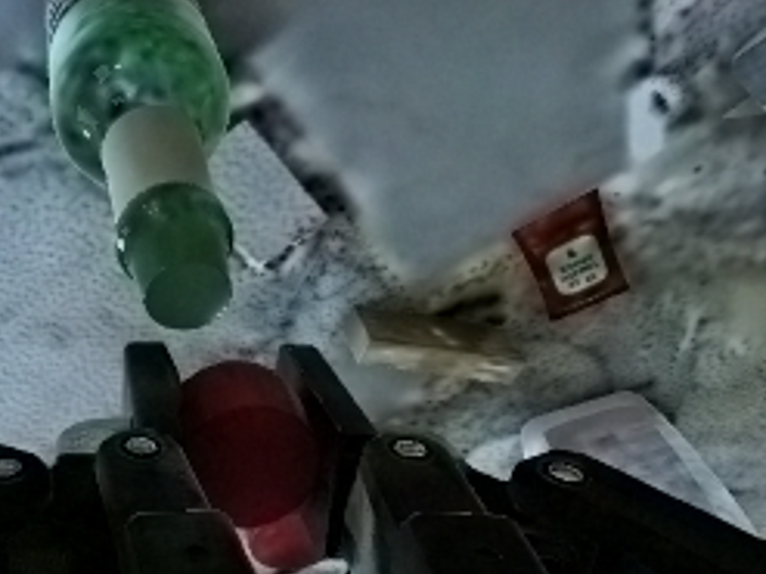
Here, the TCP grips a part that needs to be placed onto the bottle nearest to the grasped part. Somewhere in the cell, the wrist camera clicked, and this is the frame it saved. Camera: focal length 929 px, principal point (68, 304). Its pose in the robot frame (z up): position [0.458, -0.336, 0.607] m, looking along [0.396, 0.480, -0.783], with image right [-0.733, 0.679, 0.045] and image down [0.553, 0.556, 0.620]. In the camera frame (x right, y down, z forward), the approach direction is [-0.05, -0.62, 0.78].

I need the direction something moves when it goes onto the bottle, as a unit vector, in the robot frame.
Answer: [0.00, 0.00, -1.00]

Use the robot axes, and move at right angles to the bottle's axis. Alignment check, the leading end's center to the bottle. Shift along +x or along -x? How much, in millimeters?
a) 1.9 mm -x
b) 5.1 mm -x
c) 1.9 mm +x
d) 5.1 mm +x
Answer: c

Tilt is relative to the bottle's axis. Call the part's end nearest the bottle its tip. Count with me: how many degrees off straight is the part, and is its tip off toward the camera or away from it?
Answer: 13 degrees, away from the camera.

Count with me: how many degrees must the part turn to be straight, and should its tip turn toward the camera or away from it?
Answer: 13 degrees, toward the camera.

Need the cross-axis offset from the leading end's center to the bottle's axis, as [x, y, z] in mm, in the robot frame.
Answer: [1.9, -1.5, 0.0]

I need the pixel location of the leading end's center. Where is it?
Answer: (231, 419)

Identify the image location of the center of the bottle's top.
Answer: (187, 296)

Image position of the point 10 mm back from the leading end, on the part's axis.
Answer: (241, 453)

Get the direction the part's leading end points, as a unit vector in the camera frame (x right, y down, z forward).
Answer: [0.00, -0.43, 0.90]

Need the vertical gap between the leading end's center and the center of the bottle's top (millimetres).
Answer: 34.4 mm

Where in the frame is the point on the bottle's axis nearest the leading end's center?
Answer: (217, 420)

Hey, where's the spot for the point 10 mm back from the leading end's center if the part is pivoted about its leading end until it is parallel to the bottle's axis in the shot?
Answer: (242, 463)

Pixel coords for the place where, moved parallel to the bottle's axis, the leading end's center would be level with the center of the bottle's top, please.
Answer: (199, 295)
